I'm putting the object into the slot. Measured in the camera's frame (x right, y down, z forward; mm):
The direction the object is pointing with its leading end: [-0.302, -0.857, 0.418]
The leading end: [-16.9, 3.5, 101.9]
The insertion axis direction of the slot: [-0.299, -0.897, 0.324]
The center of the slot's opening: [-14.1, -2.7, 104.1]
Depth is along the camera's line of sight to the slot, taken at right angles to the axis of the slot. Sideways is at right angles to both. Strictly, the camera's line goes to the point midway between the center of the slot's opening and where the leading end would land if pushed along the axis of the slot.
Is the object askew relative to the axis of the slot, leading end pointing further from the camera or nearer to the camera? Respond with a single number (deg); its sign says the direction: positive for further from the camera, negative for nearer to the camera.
6

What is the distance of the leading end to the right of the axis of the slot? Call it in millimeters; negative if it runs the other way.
-5

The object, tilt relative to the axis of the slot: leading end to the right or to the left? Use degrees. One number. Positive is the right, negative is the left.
0
